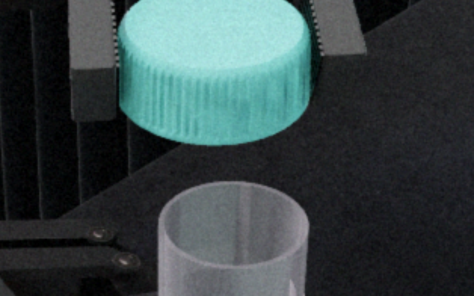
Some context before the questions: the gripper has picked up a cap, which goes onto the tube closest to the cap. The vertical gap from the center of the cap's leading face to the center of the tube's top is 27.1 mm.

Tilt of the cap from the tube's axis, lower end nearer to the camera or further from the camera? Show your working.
Lower end at [213, 91]
10 mm back along its center line: [214, 42]
If it were straight, that would be at [214, 40]
The difference has a component of 1.2 px nearer to the camera
At about 2.63 px/mm, that's 1.2 / 2.63 = 0.5 mm
Its tail end leans asin(0.5 / 10) = 3° that way, so its lower end points further from the camera
Answer: Further
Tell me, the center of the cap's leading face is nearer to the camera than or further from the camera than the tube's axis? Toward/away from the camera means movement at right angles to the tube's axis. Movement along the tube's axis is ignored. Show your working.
Lower end at [213, 91], tube at [233, 222]
Gap along the axis ≈ 27.1 mm
Pushed straight on, it lands at [210, 217]
Its miss has a component of 4.1 px further from the camera
Scale that way ≈ 3.14 px/mm
Offset = 4.1 / 3.14 = 1.3 mm
Answer: Further
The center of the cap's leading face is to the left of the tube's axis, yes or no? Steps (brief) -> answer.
Lower end at [213, 91], tube at [233, 222]
Gap along the axis ≈ 27.1 mm
Pushed straight on, it lands at [210, 217]
Its miss has a component of 23.0 px to the left
Scale that way ≈ 5.36 px/mm
Offset = 23.0 / 5.36 = 4.3 mm
Answer: Yes
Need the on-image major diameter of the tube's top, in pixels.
150
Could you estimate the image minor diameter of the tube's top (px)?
88
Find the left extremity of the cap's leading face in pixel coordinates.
[116, 88]
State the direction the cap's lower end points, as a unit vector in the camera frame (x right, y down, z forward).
[-0.04, 0.87, 0.48]
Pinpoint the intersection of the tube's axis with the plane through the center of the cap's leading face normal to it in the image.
[237, 95]
